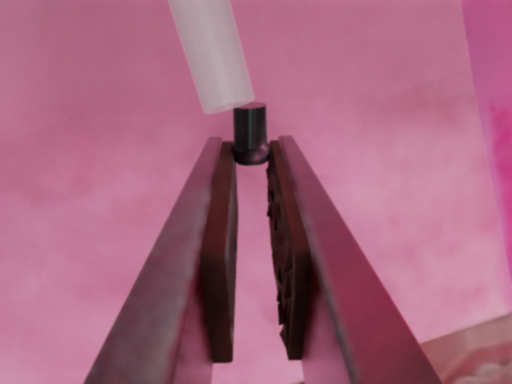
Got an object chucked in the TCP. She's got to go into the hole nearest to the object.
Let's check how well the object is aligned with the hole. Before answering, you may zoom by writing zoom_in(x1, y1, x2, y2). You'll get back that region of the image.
zoom_in(180, 50, 310, 180)
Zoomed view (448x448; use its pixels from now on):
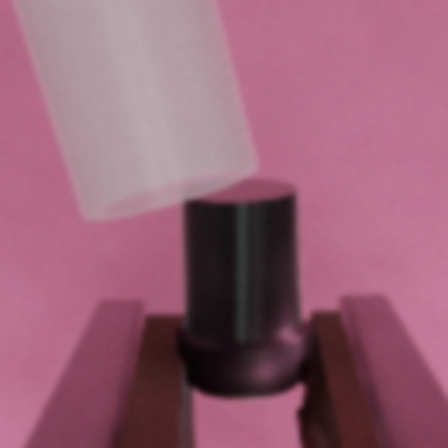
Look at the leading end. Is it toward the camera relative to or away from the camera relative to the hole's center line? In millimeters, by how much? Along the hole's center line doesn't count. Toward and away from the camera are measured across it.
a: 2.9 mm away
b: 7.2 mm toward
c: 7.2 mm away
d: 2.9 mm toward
c
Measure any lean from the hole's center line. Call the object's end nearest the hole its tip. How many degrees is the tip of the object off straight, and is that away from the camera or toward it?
4°, toward the camera
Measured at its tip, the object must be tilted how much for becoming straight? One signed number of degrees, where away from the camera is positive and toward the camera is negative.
+4°
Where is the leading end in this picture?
[238, 190]
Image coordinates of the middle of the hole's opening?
[170, 191]
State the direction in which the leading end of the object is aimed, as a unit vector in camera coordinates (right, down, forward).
[-0.03, -0.90, -0.44]
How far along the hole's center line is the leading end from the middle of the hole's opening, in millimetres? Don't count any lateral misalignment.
1.8 mm
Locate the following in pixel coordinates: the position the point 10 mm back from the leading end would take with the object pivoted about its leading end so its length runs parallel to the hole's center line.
[280, 348]
